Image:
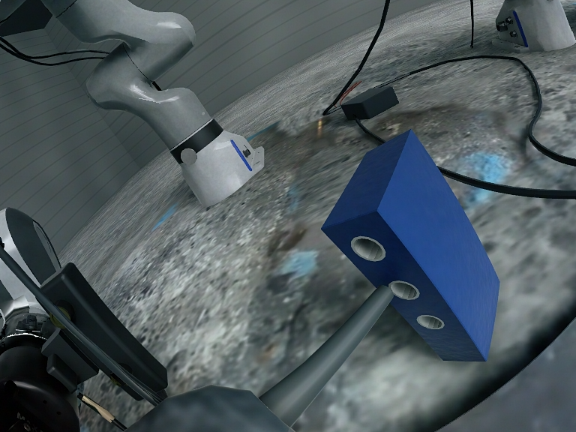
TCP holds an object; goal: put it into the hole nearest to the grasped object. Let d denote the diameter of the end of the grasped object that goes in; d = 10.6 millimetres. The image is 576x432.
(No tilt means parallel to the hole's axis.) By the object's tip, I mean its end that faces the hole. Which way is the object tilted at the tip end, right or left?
Right
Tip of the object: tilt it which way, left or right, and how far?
14° to the left
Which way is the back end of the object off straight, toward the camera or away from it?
Toward the camera, by 3°.
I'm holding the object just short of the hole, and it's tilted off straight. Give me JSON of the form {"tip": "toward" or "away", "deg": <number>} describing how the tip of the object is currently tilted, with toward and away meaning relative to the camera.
{"tip": "away", "deg": 3}
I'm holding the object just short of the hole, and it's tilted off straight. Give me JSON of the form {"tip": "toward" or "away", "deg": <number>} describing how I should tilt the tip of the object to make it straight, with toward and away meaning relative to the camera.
{"tip": "toward", "deg": 3}
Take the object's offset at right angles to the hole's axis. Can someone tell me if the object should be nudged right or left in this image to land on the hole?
It should be nudged right.
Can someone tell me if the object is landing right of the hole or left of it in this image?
It's landing left of it.
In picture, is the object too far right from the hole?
No
